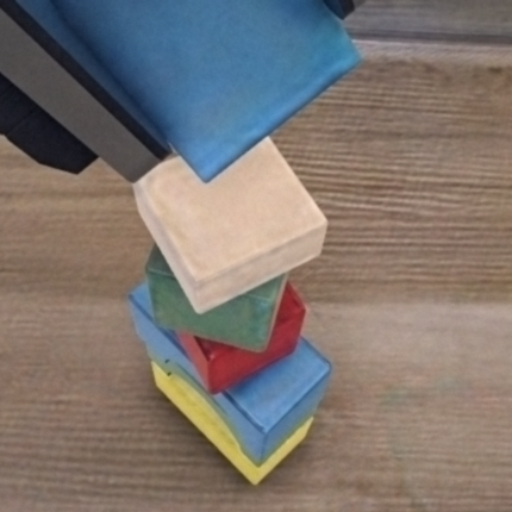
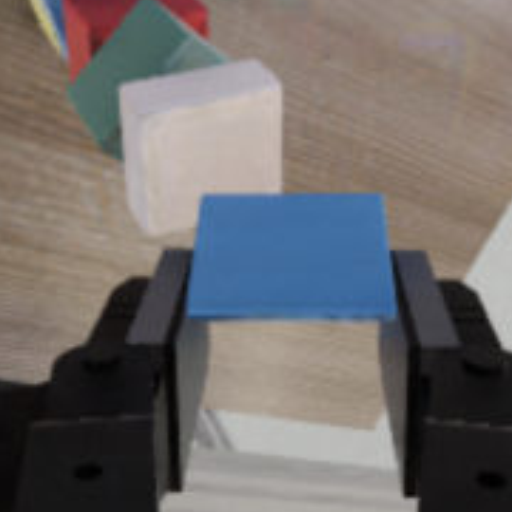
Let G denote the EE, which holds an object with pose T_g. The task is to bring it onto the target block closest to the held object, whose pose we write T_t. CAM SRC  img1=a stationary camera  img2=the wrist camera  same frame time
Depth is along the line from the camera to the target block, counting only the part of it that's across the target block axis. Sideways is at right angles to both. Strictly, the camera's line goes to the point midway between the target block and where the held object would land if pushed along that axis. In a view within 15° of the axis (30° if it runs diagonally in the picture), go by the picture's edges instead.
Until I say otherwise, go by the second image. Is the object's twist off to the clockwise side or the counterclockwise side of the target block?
counterclockwise
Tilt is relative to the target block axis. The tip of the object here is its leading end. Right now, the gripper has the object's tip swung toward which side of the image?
Right
